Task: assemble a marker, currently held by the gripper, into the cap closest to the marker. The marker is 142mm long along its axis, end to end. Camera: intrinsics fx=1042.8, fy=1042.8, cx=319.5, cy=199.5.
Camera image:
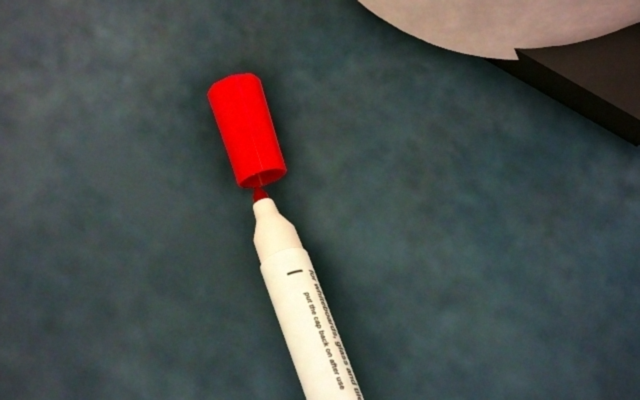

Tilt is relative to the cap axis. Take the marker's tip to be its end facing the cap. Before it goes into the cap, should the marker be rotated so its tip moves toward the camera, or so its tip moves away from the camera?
It should be rotated so its tip moves toward the camera.

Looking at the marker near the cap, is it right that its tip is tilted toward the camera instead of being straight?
No

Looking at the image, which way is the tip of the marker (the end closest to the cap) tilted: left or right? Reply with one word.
left

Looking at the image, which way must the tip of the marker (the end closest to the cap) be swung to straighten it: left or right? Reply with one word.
right

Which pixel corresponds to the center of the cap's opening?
(262, 178)

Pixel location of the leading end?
(257, 188)

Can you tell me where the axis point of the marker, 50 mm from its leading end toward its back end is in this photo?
(310, 332)

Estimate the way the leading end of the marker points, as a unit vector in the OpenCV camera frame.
[-0.33, -0.81, 0.48]

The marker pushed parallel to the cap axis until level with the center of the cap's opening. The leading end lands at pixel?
(254, 180)
